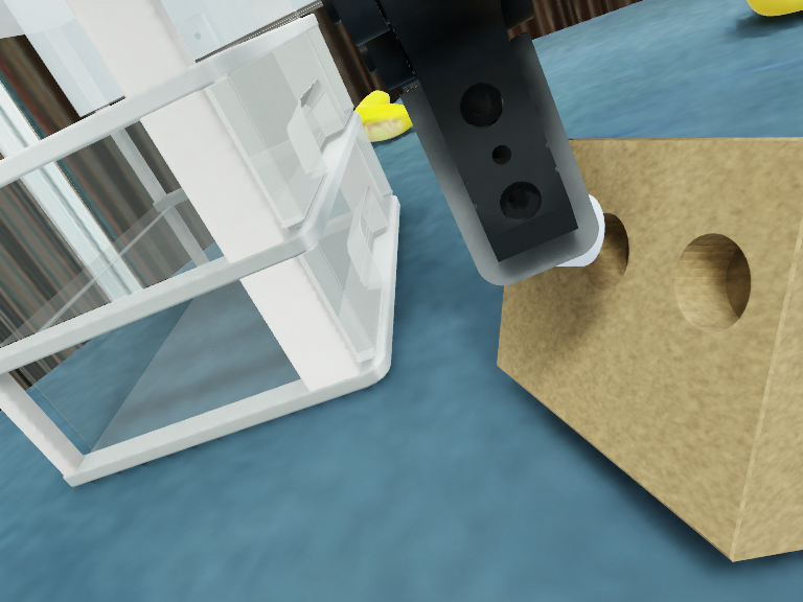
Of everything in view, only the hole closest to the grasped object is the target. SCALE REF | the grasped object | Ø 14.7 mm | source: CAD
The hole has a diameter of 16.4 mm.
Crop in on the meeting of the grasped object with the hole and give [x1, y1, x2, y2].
[510, 130, 720, 340]
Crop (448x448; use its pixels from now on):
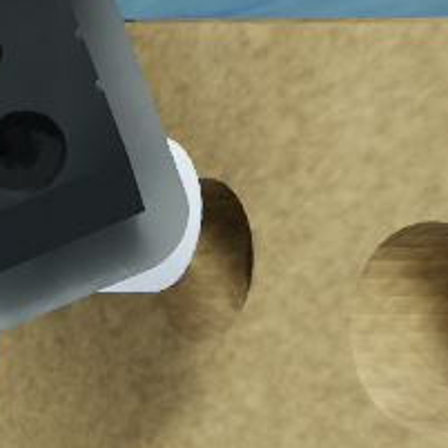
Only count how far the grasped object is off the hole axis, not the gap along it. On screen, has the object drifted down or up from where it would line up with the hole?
Up
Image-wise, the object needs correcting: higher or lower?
Lower
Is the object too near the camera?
Yes
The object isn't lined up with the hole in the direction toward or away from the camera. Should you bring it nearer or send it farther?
Farther
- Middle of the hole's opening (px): (200, 260)
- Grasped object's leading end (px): (158, 214)
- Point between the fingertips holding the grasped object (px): (20, 178)
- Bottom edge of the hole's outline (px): (197, 343)
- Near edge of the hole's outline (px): (253, 262)
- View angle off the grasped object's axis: 57.5°
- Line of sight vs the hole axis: 55.2°
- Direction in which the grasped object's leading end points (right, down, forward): [0.96, -0.03, 0.27]
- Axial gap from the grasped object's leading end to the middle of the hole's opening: 7 mm
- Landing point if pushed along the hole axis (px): (221, 215)
